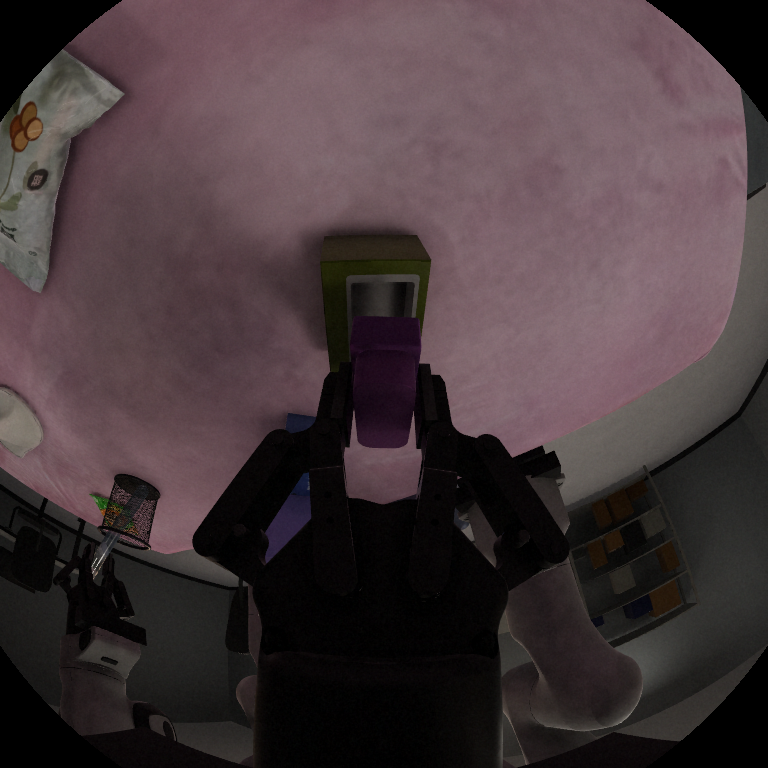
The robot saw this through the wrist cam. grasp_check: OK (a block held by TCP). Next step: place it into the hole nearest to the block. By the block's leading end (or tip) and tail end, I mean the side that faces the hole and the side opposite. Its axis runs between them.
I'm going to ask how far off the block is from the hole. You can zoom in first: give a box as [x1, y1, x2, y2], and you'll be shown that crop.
[260, 250, 470, 460]
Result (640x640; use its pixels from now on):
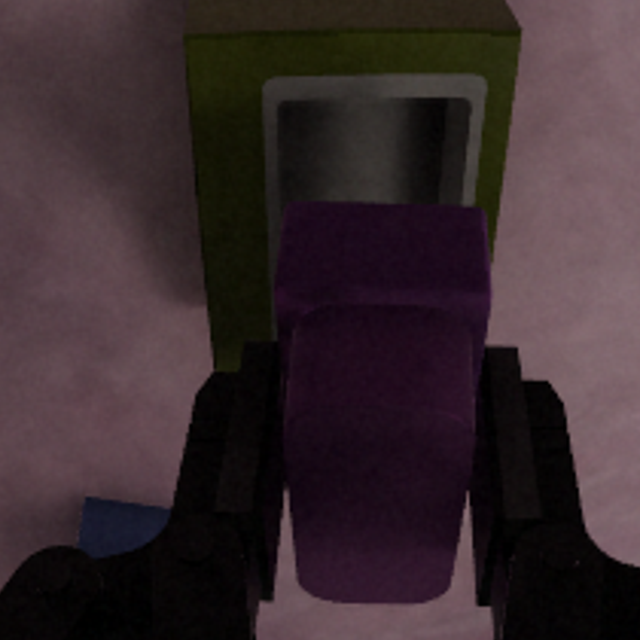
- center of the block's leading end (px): [381, 338]
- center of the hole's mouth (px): [369, 248]
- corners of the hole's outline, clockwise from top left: [276, 100], [472, 97], [443, 368], [285, 375]
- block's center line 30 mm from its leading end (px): [377, 482]
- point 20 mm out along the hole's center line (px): [380, 314]
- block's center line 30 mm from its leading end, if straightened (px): [401, 468]
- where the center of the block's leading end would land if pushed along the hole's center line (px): [366, 247]
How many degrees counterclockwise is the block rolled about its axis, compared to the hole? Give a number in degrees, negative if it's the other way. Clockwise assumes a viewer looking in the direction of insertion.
1
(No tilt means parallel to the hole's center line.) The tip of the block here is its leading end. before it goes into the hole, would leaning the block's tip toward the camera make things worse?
yes
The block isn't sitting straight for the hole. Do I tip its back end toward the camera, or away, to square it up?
Toward
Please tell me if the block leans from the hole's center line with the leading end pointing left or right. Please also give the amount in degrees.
right, 8°
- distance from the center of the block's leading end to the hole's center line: 0.7 mm
